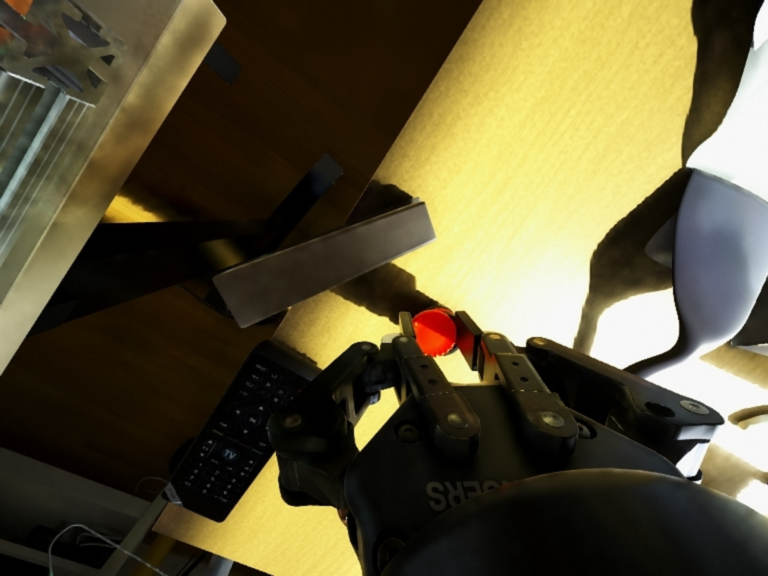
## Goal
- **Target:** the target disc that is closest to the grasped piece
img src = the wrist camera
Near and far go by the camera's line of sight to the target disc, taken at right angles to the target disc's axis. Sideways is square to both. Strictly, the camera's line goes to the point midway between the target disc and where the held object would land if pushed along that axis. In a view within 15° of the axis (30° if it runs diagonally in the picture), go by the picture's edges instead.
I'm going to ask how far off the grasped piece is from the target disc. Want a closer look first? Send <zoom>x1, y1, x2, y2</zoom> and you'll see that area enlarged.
<zoom>380, 270, 500, 390</zoom>
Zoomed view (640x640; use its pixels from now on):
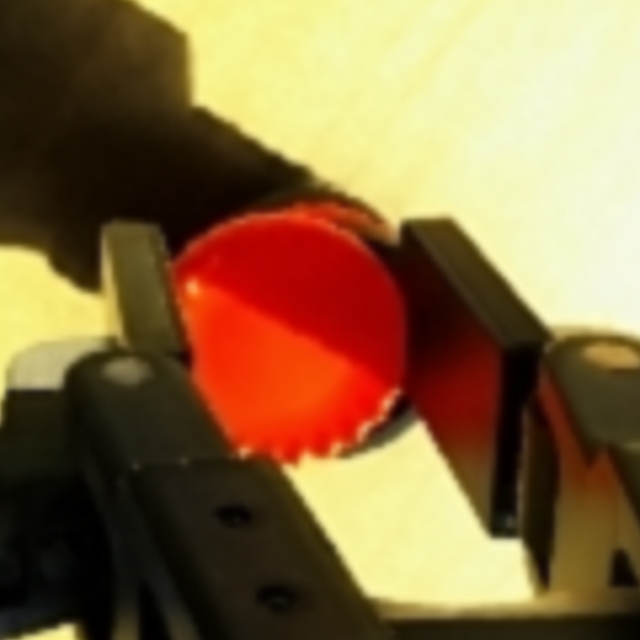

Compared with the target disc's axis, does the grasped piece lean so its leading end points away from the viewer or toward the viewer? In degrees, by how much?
4° away

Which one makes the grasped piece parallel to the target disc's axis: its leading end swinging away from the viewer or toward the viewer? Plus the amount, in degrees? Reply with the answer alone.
4° toward

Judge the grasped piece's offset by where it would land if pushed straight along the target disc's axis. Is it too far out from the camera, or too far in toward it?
Too far in toward the camera, 8.0 mm.

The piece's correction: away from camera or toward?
Away from the camera.

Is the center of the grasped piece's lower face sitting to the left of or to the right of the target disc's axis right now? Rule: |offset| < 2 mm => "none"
Left

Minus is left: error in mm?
-5.7 mm

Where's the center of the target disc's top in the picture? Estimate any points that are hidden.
(333, 351)

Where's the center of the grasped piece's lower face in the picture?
(271, 330)

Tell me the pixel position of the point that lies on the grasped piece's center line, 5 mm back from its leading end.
(279, 346)

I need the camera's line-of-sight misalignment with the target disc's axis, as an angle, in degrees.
30

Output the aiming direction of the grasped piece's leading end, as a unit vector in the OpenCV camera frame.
[-0.01, -0.21, 0.98]

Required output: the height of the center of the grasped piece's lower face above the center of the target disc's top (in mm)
2.6

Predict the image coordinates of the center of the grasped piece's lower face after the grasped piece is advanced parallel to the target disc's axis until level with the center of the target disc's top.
(267, 321)

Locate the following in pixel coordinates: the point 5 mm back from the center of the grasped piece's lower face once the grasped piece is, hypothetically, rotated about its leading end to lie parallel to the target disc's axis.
(280, 348)

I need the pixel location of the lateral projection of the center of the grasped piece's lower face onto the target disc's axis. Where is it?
(338, 361)
